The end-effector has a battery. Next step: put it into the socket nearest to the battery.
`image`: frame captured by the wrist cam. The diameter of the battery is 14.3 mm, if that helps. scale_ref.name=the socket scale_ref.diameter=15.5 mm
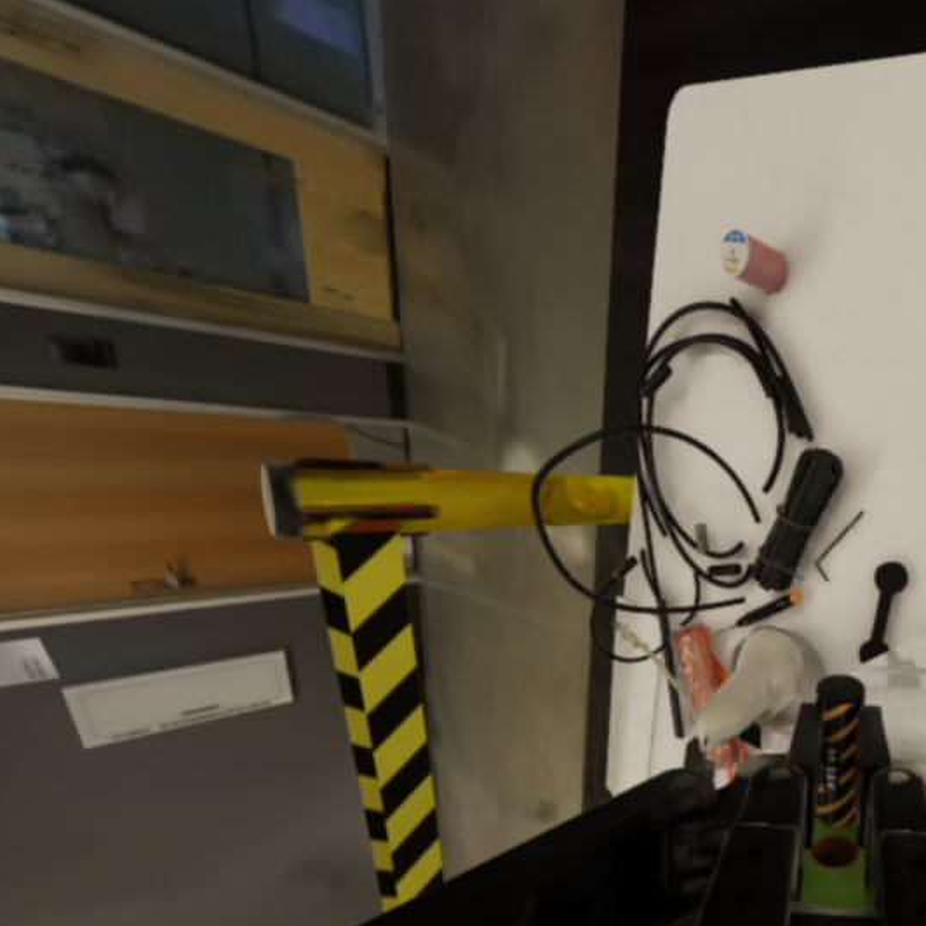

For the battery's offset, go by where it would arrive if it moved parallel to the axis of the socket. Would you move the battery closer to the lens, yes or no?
No
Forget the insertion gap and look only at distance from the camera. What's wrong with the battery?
Too close to the camera.
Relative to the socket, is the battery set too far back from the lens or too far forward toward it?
Too far forward toward the lens, 4.1 mm.
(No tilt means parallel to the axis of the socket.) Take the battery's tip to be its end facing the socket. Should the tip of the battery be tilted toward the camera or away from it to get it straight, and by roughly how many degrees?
Toward the camera, 13°
